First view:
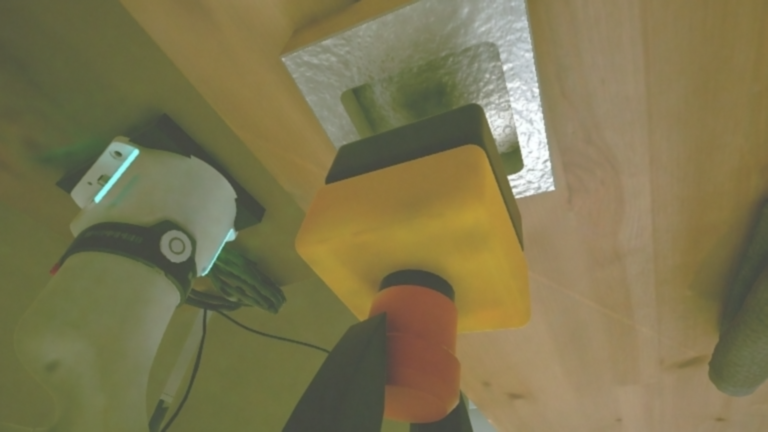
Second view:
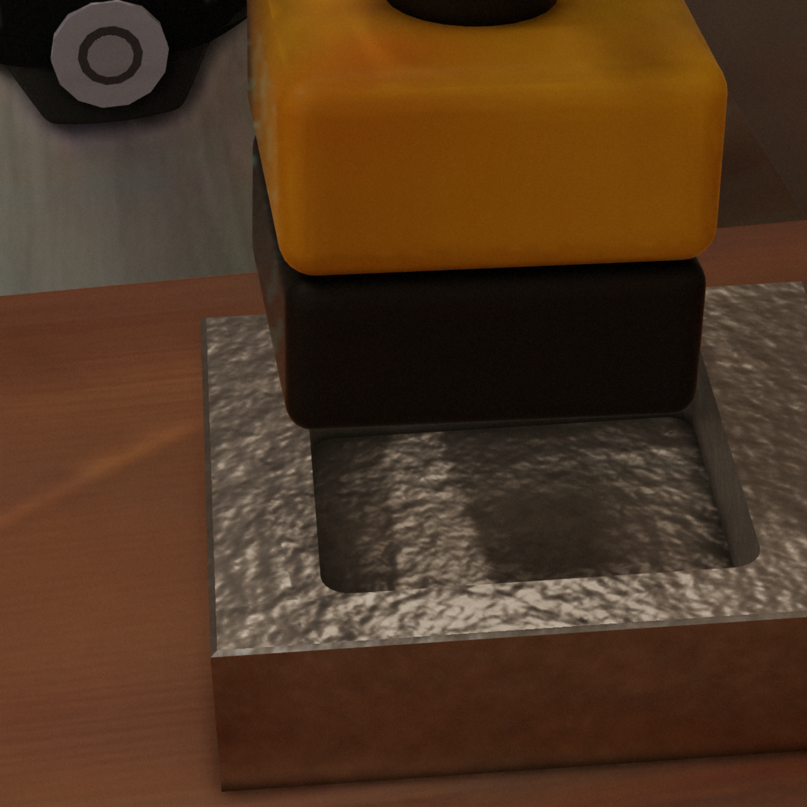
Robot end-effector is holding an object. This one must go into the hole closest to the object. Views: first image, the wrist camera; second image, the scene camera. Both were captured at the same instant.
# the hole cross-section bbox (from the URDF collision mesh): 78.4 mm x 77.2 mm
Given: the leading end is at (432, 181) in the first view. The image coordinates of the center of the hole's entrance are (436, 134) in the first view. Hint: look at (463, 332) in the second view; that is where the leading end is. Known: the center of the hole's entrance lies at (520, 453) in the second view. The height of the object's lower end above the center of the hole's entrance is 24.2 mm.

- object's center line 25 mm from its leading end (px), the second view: (469, 208)
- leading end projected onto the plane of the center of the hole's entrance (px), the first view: (432, 152)
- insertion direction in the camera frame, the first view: [0.09, -0.72, 0.69]
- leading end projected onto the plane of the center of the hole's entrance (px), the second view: (464, 441)
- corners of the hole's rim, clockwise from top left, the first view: (336, 93), (495, 36), (525, 171), (395, 202)
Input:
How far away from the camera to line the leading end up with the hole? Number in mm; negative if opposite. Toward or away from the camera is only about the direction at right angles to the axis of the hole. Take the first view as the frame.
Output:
-11.1
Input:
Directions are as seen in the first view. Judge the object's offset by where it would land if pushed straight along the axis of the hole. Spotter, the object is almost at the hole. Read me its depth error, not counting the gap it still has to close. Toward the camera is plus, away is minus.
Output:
-11.1 mm
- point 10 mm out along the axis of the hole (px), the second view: (520, 409)
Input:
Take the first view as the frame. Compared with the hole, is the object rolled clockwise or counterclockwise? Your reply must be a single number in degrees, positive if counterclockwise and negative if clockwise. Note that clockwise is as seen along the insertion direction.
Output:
4
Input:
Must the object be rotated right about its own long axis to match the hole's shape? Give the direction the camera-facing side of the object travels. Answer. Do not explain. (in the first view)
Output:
yes
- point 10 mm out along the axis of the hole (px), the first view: (436, 146)
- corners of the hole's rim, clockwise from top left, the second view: (301, 354), (694, 330), (767, 565), (322, 595)
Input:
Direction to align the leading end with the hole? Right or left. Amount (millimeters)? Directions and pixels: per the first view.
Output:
2.0 mm right
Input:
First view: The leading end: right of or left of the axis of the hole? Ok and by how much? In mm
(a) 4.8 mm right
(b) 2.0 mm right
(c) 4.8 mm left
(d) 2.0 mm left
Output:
d
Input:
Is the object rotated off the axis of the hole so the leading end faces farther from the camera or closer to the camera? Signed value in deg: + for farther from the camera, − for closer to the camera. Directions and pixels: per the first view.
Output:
2
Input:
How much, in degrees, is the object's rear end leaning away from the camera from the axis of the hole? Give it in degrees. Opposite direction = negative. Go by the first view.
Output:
-2
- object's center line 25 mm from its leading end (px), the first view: (426, 216)
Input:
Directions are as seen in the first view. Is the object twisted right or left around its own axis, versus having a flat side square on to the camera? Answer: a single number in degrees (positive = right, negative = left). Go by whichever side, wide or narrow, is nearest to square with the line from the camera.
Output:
-29
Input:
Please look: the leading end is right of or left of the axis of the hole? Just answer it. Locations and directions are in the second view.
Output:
left
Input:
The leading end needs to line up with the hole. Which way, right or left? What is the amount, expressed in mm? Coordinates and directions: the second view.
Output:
10.5 mm right
